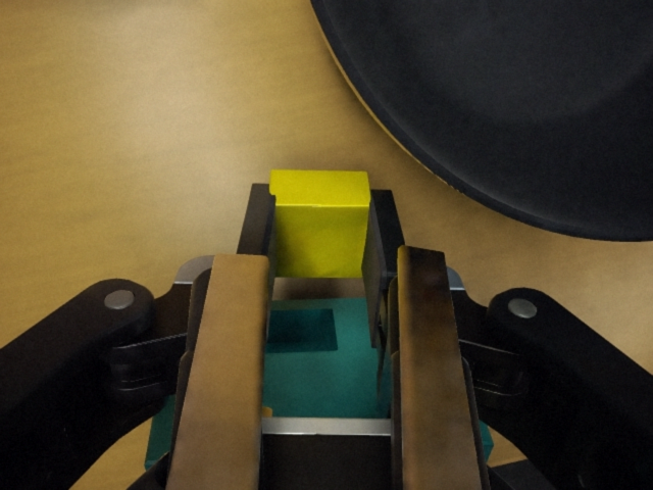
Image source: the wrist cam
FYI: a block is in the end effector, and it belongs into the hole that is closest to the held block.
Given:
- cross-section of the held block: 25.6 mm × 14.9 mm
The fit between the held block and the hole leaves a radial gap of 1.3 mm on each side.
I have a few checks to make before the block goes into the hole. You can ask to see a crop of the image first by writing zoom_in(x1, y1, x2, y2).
zoom_in(200, 110, 460, 370)
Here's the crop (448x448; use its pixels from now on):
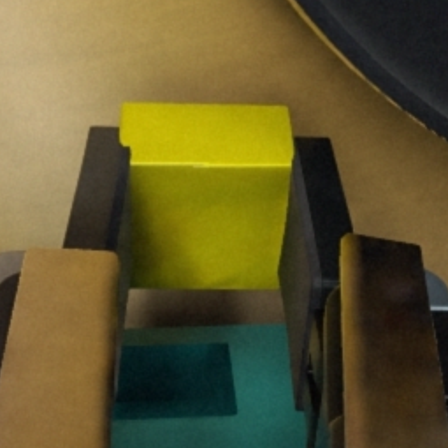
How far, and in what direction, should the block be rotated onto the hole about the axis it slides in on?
3 degrees counterclockwise
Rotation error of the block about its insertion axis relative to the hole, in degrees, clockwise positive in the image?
+3
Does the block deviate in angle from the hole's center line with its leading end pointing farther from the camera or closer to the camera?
farther
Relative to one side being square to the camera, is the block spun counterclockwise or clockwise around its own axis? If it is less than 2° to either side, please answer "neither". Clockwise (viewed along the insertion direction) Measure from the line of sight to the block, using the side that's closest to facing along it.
counterclockwise
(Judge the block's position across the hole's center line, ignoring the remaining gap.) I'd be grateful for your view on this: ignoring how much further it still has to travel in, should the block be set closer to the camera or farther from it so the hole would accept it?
closer
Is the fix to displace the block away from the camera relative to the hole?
No
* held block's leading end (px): (199, 257)
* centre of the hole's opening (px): (155, 380)
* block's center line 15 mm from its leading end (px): (203, 189)
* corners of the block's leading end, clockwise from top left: (124, 225), (273, 227), (280, 291), (120, 290)
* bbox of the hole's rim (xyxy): [75, 342, 238, 422]
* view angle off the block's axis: 45°
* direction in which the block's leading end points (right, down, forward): [-0.05, 0.72, 0.69]
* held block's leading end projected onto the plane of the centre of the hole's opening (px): (195, 368)
